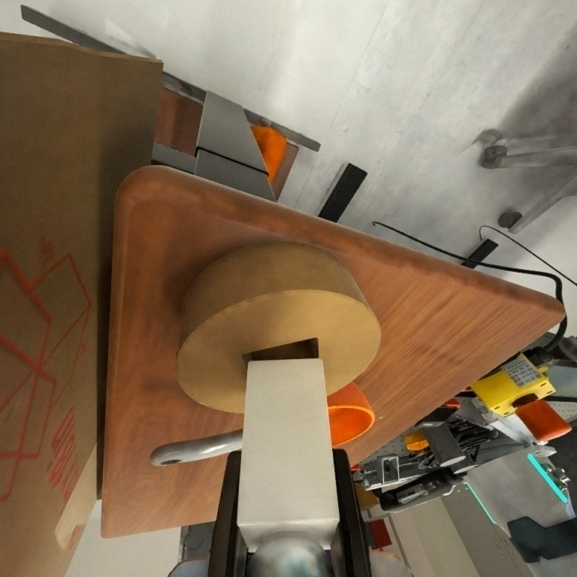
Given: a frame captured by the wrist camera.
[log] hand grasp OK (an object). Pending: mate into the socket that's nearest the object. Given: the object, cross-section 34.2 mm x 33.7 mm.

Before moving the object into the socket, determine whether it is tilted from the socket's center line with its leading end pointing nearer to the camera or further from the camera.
further

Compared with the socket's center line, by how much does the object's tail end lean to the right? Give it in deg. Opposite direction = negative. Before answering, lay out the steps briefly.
Leading end at (286, 382)
50 mm back along its center line: (288, 510)
If it were straight, that would be at (313, 511)
The difference has a component of 23.3 px to the left
At about 2.94 px/mm, that's 23.3 / 2.94 = 7.9 mm
Its tail end leans asin(7.9 / 50) = 9° that way, so its leading end points to the right
Answer: -9

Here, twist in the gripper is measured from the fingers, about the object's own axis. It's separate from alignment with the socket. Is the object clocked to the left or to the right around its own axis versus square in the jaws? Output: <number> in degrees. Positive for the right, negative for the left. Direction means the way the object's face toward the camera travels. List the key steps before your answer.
Across its leading end, its midline runs from (251, 383) to (321, 381)
Square in the fingers, that would run from (251, 383) to (320, 381)
So it's rolled about 2° to the left
Answer: -2

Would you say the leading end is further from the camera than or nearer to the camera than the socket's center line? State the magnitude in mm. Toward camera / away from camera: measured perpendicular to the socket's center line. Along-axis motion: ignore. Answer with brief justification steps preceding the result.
Leading end at (286, 382), socket at (284, 366)
Gap along the axis ≈ 6.4 mm
Pushed straight in, it lands at (284, 370)
Its miss has a component of 4.1 px further from the camera
Scale that way ≈ 1.07 px/mm
Offset = 4.1 / 1.07 = 3.8 mm
Answer: further, 3.8 mm

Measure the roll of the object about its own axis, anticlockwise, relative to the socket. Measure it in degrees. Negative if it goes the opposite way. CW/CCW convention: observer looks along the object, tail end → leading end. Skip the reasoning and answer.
-5

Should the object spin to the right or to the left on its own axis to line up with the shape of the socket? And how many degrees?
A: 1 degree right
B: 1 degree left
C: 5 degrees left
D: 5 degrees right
C
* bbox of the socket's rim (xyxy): [241, 336, 319, 391]
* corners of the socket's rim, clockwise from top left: (241, 354), (318, 336), (319, 376), (255, 391)
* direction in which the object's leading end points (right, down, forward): [-0.02, -0.56, 0.83]
